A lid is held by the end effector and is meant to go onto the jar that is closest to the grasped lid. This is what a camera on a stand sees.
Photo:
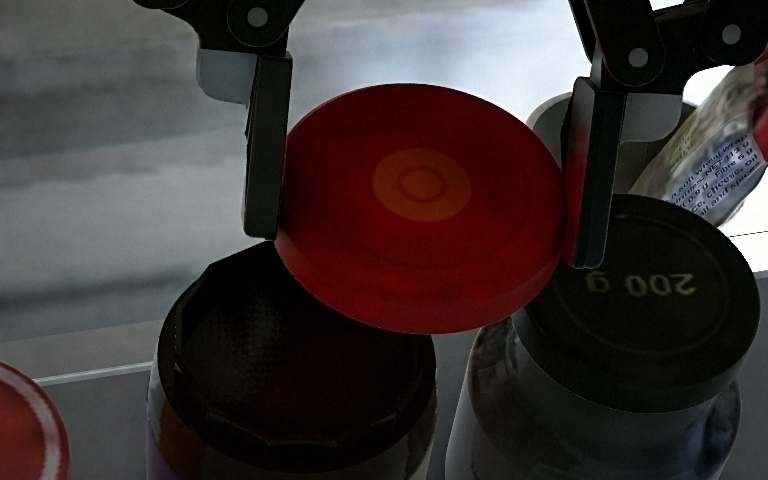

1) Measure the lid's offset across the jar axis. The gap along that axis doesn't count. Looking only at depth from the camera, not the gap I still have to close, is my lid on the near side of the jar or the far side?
It's on the far side.
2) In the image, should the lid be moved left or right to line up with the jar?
Left
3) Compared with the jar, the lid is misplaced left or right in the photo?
Right
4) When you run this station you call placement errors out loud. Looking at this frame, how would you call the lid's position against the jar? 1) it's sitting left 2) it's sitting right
2
